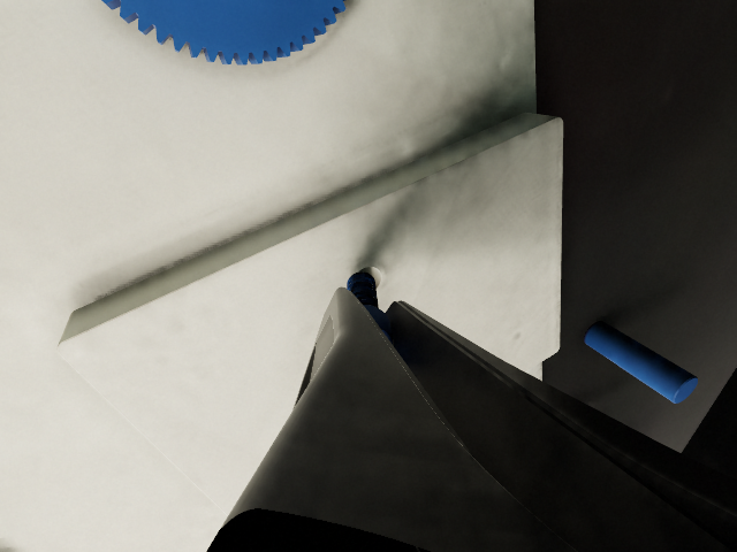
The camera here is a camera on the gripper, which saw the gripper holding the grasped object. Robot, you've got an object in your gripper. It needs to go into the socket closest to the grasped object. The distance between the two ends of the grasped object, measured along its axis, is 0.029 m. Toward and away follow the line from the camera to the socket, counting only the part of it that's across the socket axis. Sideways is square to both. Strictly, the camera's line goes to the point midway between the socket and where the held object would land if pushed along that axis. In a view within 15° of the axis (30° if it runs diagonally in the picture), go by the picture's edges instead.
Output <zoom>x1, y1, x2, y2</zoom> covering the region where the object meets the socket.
<zoom>300, 220, 420, 340</zoom>
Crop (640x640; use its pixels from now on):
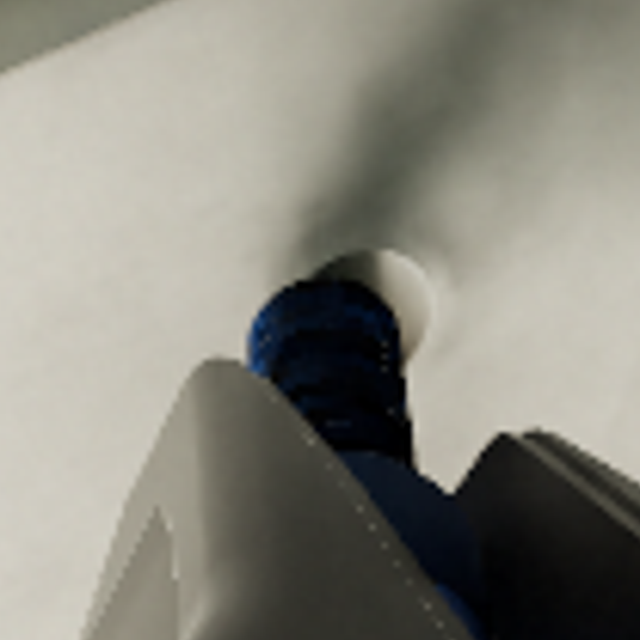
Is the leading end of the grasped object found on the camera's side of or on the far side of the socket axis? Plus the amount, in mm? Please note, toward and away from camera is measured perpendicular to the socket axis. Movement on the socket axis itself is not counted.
3.6 mm to the camera's side
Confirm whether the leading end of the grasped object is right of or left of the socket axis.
Left
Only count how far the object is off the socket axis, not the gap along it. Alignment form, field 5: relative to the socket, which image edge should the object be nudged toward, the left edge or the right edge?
Right edge
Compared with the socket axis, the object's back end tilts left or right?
Left
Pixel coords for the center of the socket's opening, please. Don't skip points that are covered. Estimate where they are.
x=358, y=324
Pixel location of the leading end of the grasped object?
x=323, y=338
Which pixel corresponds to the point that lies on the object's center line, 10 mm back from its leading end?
x=329, y=439
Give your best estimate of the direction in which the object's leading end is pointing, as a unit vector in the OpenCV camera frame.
[-0.05, -0.48, 0.87]
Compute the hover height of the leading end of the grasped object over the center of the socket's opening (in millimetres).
3.7
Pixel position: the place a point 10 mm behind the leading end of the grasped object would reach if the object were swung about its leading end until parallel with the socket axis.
x=402, y=428
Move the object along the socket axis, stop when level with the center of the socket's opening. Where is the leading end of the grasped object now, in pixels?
x=297, y=308
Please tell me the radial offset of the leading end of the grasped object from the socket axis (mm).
4.1
